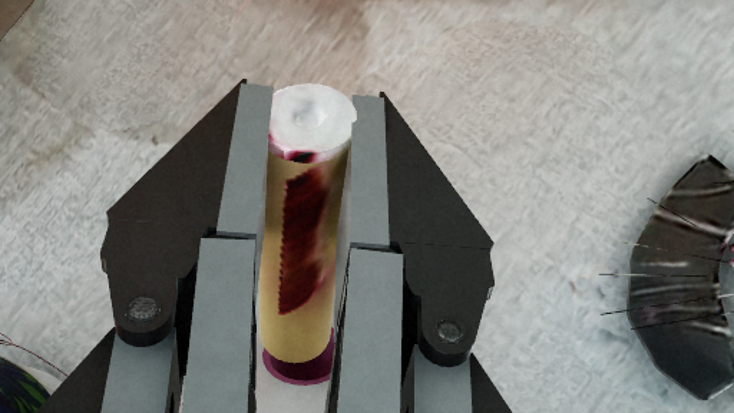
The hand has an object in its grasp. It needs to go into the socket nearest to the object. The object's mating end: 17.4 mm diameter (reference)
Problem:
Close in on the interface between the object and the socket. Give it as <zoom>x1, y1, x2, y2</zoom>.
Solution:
<zoom>90, 30, 450, 390</zoom>
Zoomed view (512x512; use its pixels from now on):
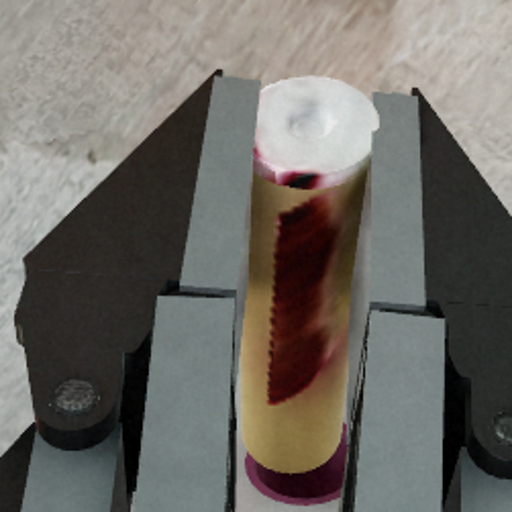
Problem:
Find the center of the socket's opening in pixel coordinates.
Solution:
(308, 458)
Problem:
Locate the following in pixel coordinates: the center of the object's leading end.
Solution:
(291, 430)
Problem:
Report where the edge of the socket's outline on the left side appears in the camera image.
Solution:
(252, 462)
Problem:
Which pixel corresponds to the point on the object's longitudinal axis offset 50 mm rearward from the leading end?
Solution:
(303, 234)
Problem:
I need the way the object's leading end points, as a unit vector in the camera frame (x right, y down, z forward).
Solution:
[-0.10, 0.66, 0.75]
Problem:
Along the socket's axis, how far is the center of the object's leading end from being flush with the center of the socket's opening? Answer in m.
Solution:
0.0083 m
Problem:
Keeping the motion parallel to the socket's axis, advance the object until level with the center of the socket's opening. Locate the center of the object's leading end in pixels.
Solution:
(293, 465)
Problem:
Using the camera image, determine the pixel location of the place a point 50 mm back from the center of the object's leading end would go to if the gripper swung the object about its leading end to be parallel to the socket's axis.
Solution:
(277, 173)
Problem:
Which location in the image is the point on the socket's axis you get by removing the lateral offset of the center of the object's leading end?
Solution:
(306, 423)
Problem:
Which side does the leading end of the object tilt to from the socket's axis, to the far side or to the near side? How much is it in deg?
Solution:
far side, 16.1°
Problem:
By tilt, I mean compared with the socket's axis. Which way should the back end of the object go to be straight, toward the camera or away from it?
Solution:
Away from the camera, by 16.1°.
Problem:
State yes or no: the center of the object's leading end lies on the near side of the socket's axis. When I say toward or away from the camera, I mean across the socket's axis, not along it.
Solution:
yes
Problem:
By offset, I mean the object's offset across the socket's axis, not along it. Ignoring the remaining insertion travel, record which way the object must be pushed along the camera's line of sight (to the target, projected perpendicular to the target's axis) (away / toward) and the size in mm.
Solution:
Away, 1.5 mm
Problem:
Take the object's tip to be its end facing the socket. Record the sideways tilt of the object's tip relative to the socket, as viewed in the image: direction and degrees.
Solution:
Left, 3.7°
